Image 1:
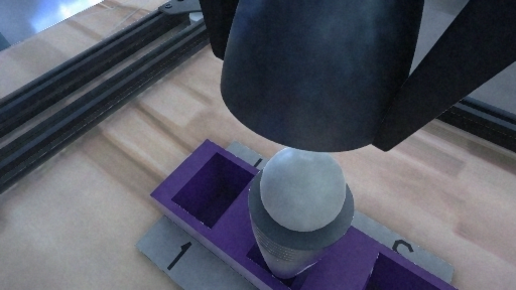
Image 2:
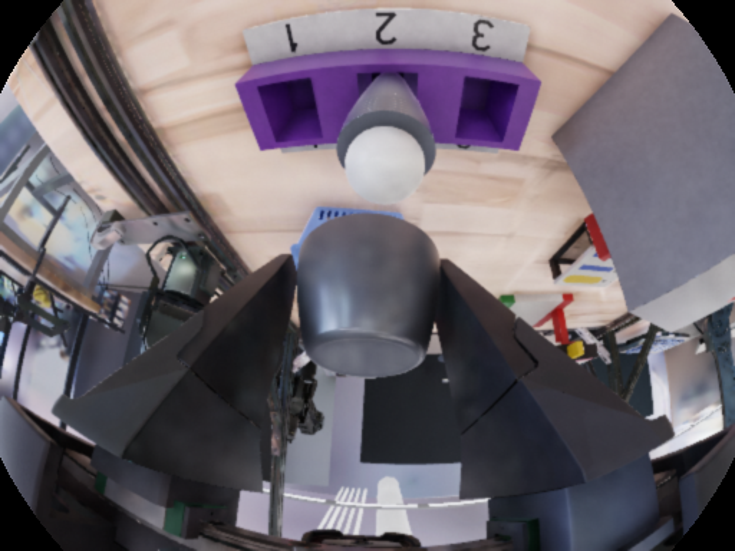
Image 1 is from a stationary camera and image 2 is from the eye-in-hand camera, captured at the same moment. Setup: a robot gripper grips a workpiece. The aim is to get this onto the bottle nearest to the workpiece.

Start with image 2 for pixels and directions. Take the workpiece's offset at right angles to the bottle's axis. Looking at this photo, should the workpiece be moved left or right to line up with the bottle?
It should be moved right.
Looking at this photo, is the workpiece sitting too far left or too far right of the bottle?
It's sitting too far left.
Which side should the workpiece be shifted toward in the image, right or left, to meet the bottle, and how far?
Right, 4.1 mm
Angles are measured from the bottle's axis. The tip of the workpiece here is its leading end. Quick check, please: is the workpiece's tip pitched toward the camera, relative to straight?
No
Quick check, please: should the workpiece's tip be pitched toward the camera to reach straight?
Yes
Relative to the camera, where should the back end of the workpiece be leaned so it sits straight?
Away from the camera
